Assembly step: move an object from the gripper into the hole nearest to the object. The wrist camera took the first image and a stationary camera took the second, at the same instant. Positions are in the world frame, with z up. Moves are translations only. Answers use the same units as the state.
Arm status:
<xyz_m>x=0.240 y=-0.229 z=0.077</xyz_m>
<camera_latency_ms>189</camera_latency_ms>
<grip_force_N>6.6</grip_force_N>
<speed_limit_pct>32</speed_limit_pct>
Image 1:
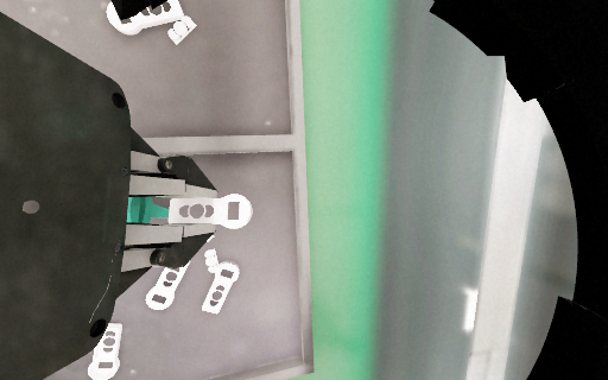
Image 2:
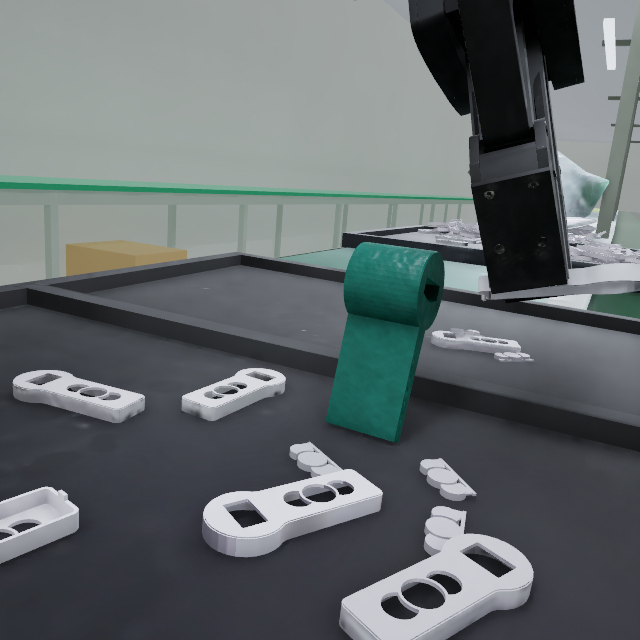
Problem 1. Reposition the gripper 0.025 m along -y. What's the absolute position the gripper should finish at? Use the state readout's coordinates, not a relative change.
x=0.240 y=-0.254 z=0.077
